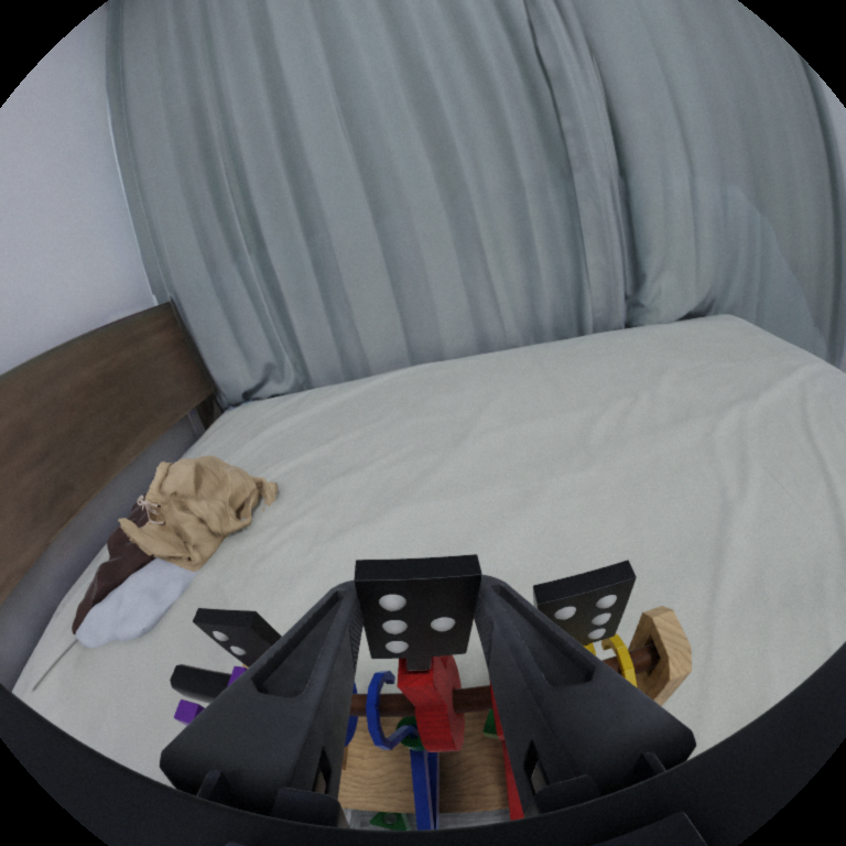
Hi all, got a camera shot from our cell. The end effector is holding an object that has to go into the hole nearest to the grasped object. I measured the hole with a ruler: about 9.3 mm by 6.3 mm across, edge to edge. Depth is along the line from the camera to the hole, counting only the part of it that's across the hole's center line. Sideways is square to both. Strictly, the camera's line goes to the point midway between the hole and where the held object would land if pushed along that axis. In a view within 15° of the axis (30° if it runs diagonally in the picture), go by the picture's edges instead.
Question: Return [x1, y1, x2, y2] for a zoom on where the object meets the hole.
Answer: [350, 600, 470, 720]
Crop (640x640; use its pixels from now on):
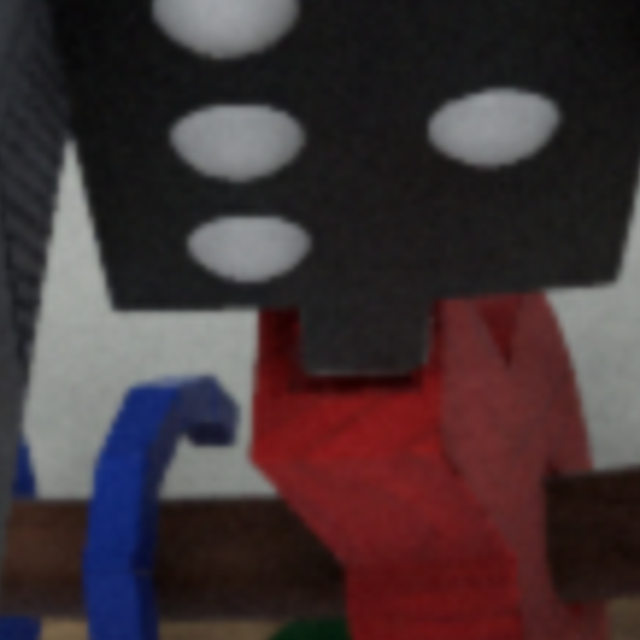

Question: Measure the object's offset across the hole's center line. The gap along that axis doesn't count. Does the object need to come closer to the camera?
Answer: No.

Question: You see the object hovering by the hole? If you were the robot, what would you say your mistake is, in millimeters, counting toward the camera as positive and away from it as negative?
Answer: +7.5 mm

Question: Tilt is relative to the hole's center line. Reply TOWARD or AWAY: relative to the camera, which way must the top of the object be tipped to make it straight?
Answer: AWAY

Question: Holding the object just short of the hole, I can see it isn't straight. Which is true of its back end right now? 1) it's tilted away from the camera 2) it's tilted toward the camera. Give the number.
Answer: 2

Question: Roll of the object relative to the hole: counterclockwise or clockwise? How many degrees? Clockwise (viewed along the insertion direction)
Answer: counterclockwise, 5.3°

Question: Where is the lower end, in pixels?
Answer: [364, 355]

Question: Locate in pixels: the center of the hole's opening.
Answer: [347, 349]

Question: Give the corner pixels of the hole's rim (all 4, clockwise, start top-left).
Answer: [282, 313], [415, 302], [414, 385], [277, 395]

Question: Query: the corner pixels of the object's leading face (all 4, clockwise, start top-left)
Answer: [309, 332], [414, 326], [419, 377], [312, 384]

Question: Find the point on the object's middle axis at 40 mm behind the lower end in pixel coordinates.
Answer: [361, 37]

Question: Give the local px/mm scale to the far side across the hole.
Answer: 11.5

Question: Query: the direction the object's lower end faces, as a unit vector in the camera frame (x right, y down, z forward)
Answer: [-0.01, 0.89, 0.45]

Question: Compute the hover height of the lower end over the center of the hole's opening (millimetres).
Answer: 11.6 mm

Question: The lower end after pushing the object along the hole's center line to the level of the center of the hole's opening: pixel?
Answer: [405, 417]

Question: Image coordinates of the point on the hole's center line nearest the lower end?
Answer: [303, 283]
